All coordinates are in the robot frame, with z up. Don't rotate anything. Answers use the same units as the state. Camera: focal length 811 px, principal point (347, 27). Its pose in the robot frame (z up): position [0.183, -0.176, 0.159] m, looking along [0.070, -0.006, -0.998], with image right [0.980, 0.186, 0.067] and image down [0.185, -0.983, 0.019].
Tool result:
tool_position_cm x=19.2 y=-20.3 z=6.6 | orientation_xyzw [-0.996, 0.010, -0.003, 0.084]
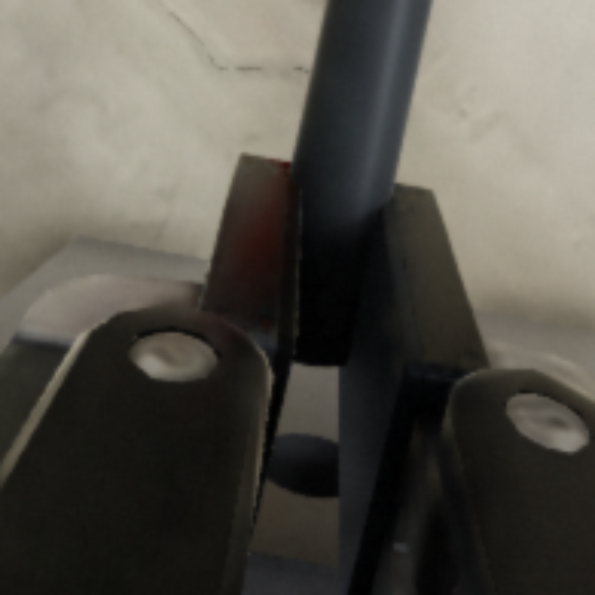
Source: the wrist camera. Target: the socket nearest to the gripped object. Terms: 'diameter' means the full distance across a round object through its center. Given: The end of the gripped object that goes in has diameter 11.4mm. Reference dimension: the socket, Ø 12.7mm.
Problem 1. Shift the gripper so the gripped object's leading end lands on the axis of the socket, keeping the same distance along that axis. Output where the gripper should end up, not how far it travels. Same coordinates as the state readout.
x=19.5 y=-20.3 z=6.1
